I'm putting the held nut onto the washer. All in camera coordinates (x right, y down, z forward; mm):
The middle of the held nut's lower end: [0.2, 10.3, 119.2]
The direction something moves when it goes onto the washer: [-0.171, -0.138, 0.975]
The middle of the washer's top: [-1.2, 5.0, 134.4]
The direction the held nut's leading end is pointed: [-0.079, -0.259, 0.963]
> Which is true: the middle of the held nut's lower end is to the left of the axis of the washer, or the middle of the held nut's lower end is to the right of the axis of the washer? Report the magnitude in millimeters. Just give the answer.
left, 1.4 mm
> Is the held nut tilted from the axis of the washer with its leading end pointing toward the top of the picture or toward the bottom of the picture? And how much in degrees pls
up, 7 degrees
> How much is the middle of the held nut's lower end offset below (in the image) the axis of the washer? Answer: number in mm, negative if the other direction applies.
+3.2
